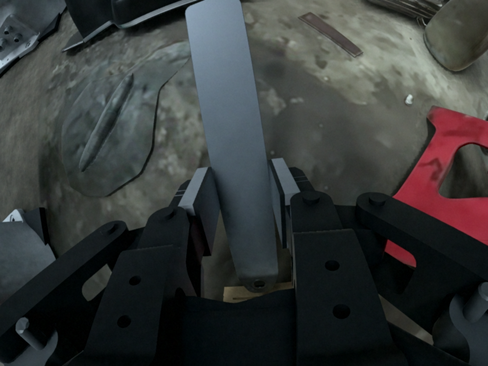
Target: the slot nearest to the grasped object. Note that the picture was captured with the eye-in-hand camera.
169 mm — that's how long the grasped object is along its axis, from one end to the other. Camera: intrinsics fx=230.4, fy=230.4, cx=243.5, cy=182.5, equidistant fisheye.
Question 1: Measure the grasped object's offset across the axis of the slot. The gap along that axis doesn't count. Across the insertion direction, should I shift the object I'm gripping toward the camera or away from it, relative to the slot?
I should shift it toward the camera.
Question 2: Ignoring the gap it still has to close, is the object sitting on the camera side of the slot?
No
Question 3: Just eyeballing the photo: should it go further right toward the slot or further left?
It should go further left.
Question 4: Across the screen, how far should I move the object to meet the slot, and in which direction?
8.7 mm to the left
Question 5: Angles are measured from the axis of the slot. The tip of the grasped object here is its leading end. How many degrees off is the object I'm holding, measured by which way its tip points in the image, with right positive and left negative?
3°
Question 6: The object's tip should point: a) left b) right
a
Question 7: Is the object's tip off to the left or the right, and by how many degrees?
The right, 3°
